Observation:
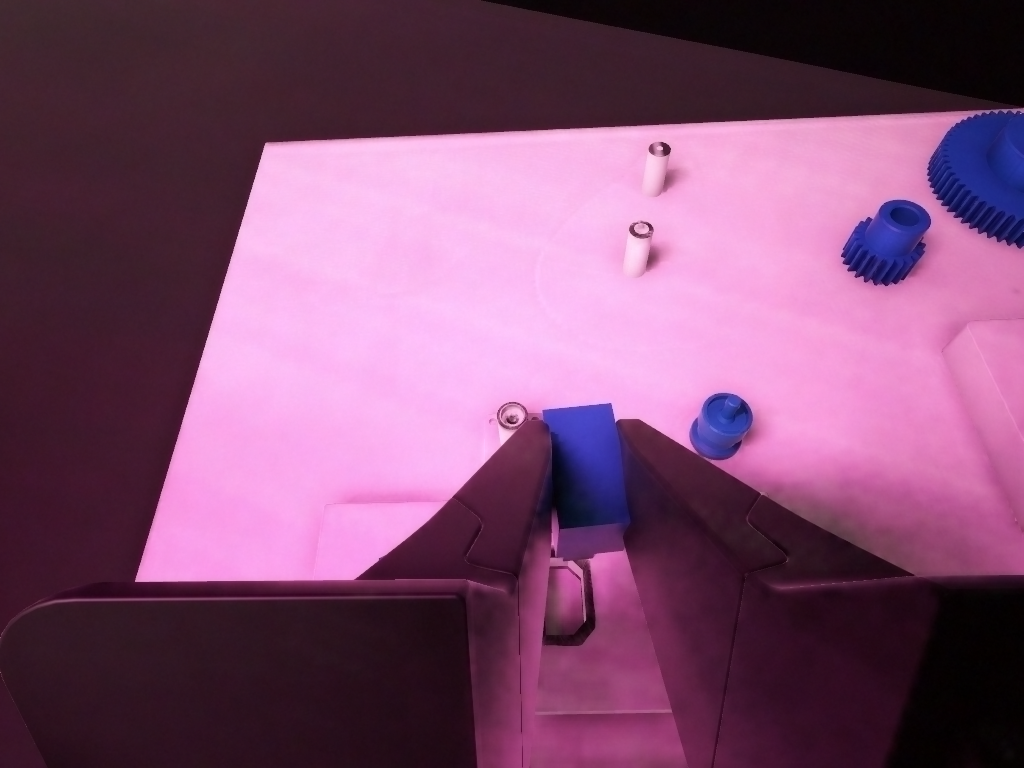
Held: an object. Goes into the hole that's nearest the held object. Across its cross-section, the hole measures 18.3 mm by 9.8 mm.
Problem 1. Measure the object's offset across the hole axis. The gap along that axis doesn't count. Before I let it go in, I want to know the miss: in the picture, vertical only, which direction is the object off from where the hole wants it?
Up

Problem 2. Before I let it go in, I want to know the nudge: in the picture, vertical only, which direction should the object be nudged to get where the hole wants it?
Down

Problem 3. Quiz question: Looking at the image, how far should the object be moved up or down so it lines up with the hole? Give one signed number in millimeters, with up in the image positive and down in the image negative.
-7.4 mm

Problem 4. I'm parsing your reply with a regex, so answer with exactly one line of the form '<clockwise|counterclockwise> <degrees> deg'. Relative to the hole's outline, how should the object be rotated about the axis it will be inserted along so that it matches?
clockwise 5 deg

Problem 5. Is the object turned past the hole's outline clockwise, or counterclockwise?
counterclockwise

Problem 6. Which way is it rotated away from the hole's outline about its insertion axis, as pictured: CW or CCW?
CCW

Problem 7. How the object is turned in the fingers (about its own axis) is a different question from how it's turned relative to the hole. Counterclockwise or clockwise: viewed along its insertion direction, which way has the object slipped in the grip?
It has slipped counterclockwise in the grip.

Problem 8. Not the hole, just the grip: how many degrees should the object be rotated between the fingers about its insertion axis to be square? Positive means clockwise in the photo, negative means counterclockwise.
6°

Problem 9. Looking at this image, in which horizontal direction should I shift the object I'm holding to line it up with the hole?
To the left.
